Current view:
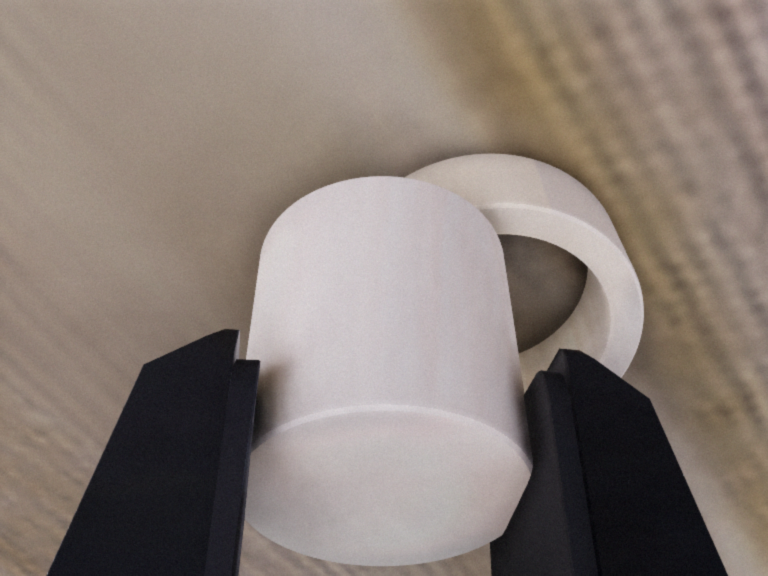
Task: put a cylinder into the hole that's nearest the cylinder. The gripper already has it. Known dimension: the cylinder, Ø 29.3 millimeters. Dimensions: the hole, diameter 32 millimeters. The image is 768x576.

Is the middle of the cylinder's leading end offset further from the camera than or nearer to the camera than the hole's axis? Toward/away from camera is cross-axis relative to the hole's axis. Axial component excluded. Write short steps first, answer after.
Leading end at (382, 270), hole at (491, 338)
Gap along the axis ≈ 5.9 mm
Pushed straight in, it lands at (381, 244)
Its miss has a component of 106.1 px nearer to the camera
Scale that way ≈ 6.18 px/mm
Offset = 106.1 / 6.18 = 17.2 mm
Answer: nearer

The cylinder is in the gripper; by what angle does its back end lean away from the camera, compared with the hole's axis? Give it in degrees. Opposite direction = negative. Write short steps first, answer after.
Leading end at (382, 270)
30 mm back along its center line: (383, 491)
If it were straight, that would be at (386, 452)
The difference has a component of 42.7 px further from the camera
At about 7.49 px/mm, that's 42.7 / 7.49 = 5.7 mm
Its back end leans asin(5.7 / 30) = 11° that way, so its leading end points nearer to the camera
Answer: 11
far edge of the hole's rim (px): (498, 425)
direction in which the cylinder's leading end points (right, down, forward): [-0.01, -0.72, 0.70]
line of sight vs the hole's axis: 39°
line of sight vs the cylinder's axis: 45°
